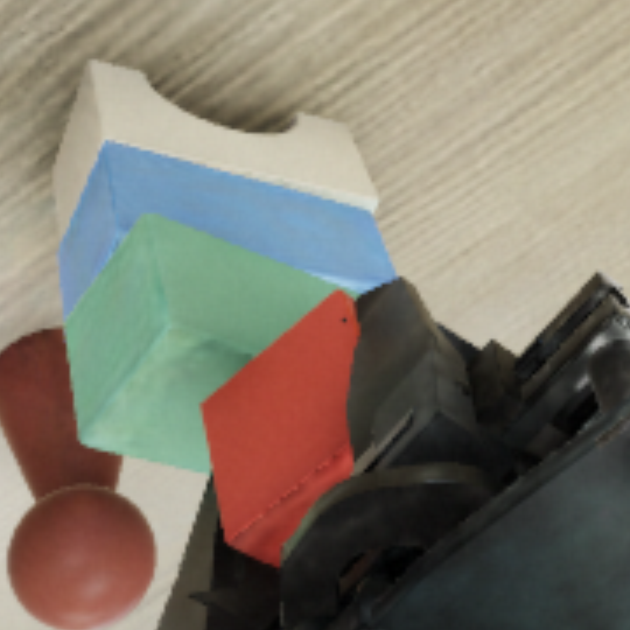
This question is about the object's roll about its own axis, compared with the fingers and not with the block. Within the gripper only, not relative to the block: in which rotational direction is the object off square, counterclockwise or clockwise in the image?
Clockwise

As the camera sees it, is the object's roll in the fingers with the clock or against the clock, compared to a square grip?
with the clock

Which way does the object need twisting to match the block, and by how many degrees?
Counterclockwise, 11°

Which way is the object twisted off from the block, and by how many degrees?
Clockwise, 11°

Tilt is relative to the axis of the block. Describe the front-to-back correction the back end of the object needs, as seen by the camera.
Leaning away from the camera

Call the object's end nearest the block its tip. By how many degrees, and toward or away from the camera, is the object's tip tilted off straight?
7 degrees, away from the camera.

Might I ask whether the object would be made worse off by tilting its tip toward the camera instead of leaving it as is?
No

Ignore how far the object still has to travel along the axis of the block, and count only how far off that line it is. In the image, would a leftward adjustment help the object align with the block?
Yes

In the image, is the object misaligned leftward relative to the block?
No

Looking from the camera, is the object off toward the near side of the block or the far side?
Near side
